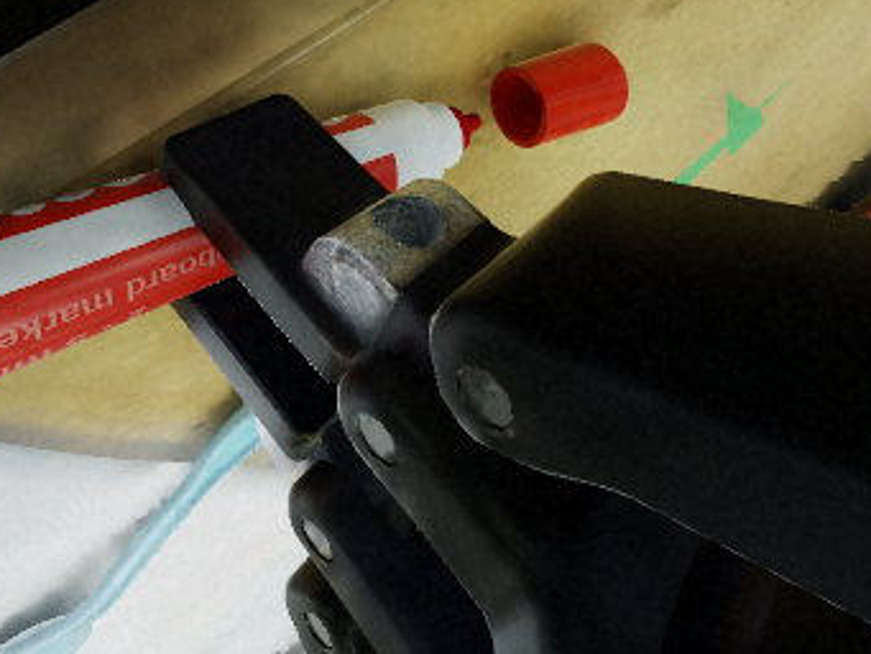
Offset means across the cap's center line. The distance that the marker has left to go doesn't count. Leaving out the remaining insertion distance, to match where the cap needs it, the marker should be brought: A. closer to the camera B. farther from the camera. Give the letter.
A

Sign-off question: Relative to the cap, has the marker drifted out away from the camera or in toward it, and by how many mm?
Out away from the camera, 4 mm

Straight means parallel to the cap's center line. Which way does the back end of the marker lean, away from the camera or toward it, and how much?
Toward the camera, 7 degrees.

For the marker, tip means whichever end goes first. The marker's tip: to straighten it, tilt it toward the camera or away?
Toward, by 7°.

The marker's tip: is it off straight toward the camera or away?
Away, by 7°.
